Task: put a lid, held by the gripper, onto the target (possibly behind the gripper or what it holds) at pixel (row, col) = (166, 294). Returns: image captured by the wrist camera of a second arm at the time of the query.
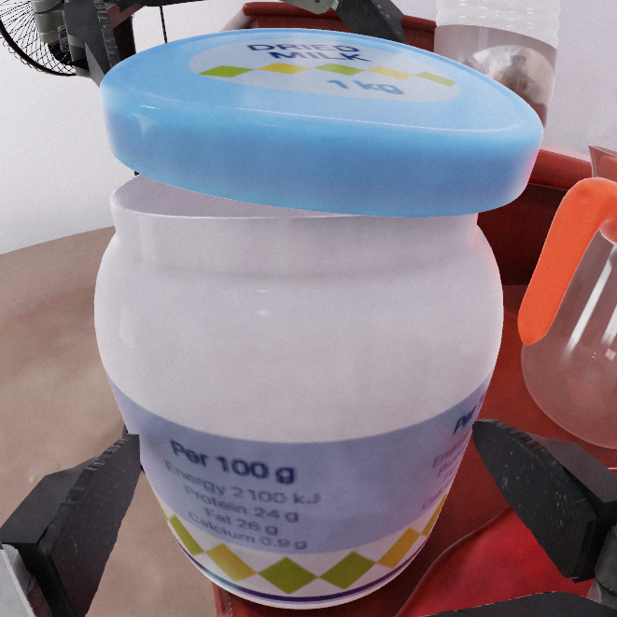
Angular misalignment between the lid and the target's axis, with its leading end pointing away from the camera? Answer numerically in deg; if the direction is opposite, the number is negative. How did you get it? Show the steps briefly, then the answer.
If it were straight, the lid would be seen about 87° from end-on
It's seen about 71° from end-on
Its tail end leans 87 - 71 = 16° towards the camera, so its leading end points away from the camera
Answer: 16
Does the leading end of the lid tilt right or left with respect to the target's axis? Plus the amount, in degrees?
5° left
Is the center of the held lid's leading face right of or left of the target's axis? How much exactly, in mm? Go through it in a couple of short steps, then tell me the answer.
Leading end at [321, 110], target at [294, 166]
Gap along the axis ≈ 18.2 mm
Pushed straight on, it lands at [322, 168]
Its miss has a component of 28.7 px right
Scale that way ≈ 3.37 px/mm
Offset = 28.7 / 3.37 = 8.5 mm
Answer: 8.5 mm right
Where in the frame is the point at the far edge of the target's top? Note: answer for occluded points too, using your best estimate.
[297, 143]
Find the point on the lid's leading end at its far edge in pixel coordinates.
[319, 66]
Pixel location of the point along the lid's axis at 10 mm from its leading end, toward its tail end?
[324, 79]
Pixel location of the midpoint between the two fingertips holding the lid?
[296, 100]
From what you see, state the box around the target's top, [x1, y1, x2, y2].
[109, 143, 480, 220]
